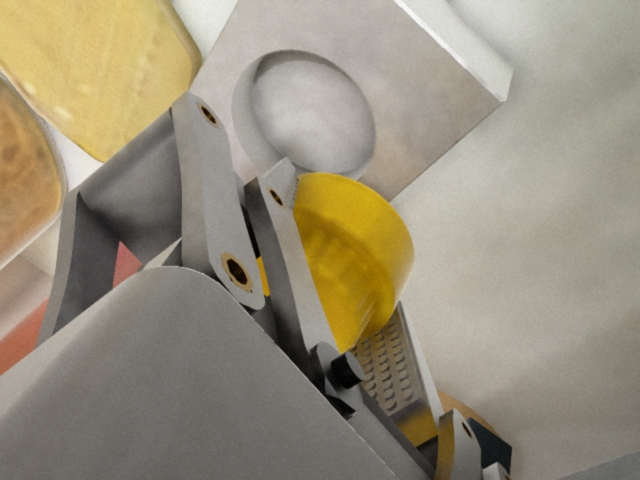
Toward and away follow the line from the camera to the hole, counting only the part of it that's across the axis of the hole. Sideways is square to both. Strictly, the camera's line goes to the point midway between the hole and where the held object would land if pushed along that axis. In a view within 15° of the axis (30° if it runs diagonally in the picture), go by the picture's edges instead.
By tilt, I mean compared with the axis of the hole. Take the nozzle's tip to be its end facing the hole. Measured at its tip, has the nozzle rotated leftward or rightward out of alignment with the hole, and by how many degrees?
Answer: Rightward, 3°

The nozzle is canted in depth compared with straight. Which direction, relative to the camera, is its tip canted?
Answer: Toward the camera

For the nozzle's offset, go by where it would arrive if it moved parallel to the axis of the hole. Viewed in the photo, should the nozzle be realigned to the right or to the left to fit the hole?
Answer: Left

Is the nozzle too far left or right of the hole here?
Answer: right

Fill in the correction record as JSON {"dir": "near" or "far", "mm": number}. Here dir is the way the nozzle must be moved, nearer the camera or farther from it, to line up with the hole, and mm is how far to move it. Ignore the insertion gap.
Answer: {"dir": "near", "mm": 12.8}

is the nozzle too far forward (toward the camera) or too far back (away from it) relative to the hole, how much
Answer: too far back, 12.8 mm

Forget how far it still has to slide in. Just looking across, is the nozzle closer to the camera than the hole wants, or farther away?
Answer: farther away
